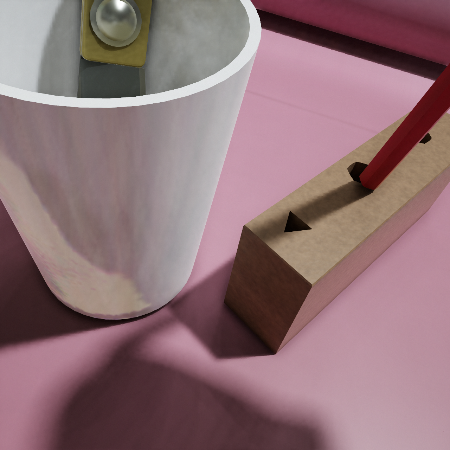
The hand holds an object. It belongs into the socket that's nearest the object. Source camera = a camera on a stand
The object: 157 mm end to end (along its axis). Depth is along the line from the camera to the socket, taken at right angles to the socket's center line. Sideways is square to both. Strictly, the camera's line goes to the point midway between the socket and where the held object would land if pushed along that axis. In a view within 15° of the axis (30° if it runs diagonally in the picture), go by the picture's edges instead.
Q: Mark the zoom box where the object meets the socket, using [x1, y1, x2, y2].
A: [300, 120, 420, 240]
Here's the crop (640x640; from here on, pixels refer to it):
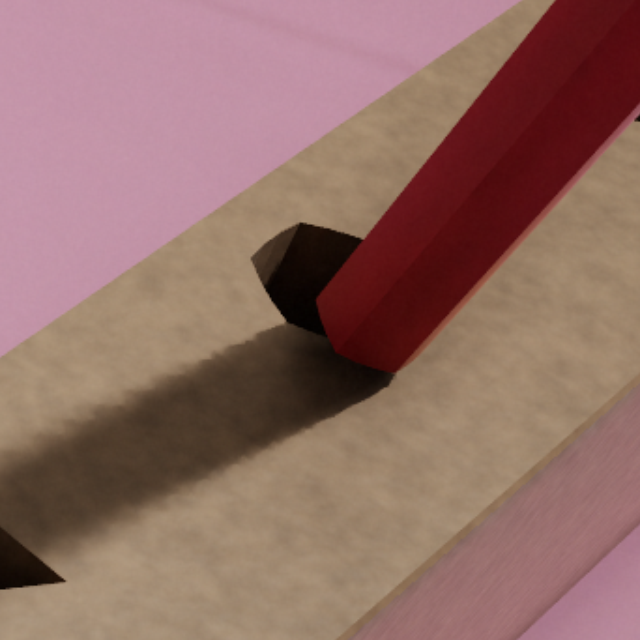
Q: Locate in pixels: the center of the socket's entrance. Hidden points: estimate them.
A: (338, 284)
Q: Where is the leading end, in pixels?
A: (373, 320)
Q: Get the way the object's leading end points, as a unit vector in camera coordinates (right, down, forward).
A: [-0.15, 0.42, 0.89]
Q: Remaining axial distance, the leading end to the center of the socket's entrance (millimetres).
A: 3.3 mm
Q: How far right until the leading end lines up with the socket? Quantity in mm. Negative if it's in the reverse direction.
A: -3.3
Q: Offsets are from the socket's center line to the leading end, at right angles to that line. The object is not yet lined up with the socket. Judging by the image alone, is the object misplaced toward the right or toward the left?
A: Toward the right
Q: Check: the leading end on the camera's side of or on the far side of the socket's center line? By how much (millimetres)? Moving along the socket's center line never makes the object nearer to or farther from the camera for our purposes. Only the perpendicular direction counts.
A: Camera's side, 5.9 mm
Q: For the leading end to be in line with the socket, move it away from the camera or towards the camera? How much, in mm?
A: Away, 5.9 mm
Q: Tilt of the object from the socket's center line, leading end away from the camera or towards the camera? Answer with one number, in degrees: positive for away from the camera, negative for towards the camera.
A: 11
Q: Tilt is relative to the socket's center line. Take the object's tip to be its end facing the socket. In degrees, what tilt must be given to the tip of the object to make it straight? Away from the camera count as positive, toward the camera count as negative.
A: -11°
